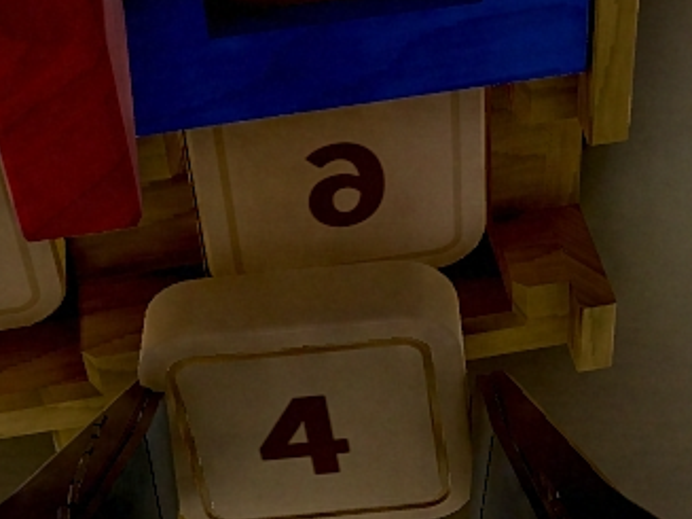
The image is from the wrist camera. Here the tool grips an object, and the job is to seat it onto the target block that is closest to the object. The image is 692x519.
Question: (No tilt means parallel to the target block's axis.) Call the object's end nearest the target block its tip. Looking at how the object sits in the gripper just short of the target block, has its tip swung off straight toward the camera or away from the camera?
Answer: Its tip has swung 3° away from the camera.

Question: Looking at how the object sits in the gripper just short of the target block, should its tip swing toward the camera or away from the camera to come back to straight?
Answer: Its tip should swing 3° toward the camera.

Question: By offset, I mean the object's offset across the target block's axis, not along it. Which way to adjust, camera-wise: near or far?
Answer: Near.

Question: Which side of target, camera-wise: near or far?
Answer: Far.

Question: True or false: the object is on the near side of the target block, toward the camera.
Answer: False

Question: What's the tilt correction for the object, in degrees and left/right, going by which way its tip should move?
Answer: 8° left

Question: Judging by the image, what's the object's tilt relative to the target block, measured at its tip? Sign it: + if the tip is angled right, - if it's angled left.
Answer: 8°

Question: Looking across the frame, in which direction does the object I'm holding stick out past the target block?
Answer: To the left.

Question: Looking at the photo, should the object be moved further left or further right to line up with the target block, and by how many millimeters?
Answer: Further right, 6.3 mm

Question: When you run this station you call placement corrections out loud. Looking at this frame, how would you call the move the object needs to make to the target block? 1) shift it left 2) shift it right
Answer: 2

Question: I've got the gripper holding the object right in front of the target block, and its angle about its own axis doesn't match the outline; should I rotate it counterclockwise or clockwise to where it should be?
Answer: Rotate it 3° clockwise.

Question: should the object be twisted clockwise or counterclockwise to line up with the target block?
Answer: clockwise

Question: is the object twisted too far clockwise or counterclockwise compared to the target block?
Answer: counterclockwise
